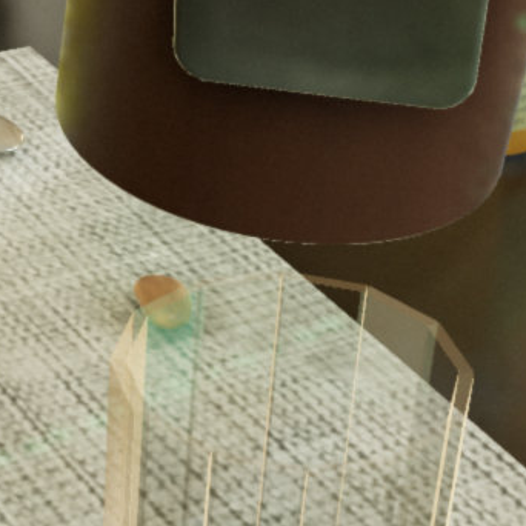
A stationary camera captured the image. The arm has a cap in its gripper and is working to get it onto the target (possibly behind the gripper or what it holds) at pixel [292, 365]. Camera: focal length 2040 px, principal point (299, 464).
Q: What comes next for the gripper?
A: Swing the cap's rear end 3 deg left, pivoting on its lower end. Shift the cap 3.1 mm right and 4.3 mm to the near side. Then push it straight on.
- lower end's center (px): (280, 126)
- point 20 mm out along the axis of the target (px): (313, 170)
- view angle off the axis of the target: 56 deg
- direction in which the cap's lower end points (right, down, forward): [-0.15, 0.78, 0.61]
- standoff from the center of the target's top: 21.7 mm
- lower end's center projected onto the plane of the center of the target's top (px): (261, 336)
